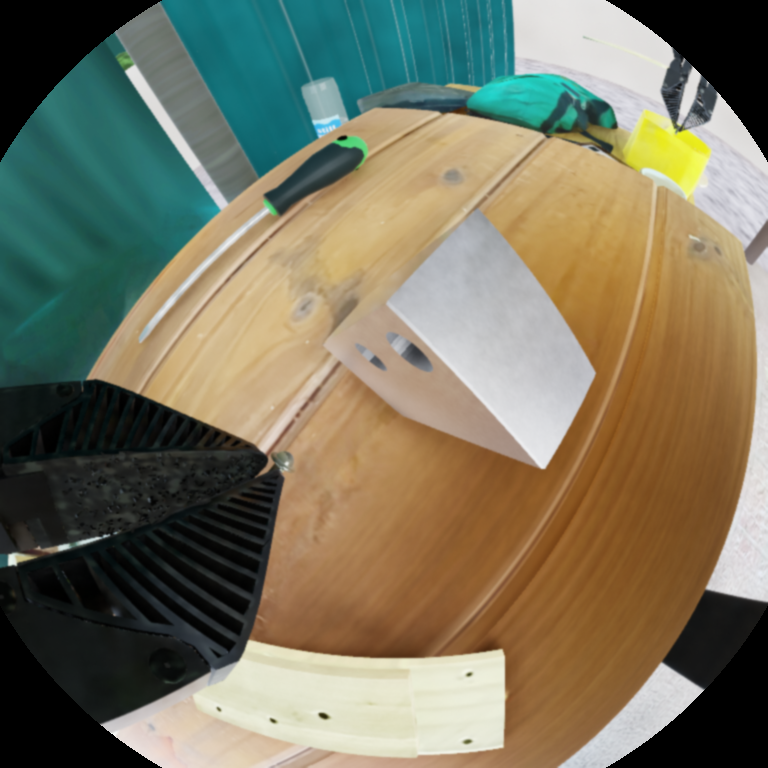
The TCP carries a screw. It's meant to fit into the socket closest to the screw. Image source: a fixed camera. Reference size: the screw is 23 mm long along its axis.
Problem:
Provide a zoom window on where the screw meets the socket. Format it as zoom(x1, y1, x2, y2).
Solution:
zoom(240, 300, 410, 470)
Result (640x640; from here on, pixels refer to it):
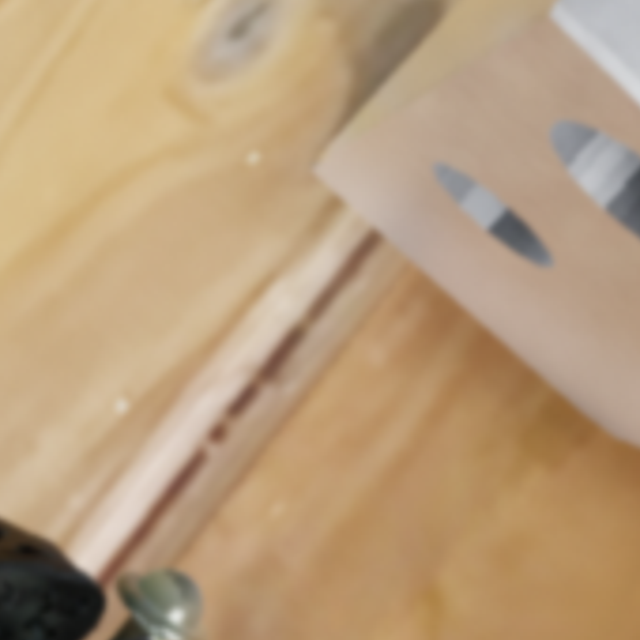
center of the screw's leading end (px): (189, 577)
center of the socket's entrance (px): (492, 215)
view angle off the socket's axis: 78.2°
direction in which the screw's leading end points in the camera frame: [0.62, -0.77, 0.14]
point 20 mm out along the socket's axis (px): (306, 435)
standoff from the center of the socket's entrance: 34 mm
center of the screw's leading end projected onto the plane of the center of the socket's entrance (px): (484, 223)
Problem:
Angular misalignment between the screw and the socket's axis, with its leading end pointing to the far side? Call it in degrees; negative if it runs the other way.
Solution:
-1.2
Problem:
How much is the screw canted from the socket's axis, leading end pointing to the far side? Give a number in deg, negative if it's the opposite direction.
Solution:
-1.2
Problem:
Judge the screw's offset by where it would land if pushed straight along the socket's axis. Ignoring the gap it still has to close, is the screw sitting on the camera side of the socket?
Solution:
No
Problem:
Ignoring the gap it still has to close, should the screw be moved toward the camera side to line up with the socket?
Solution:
Yes
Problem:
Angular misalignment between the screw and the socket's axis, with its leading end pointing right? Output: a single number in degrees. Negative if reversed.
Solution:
-0.8
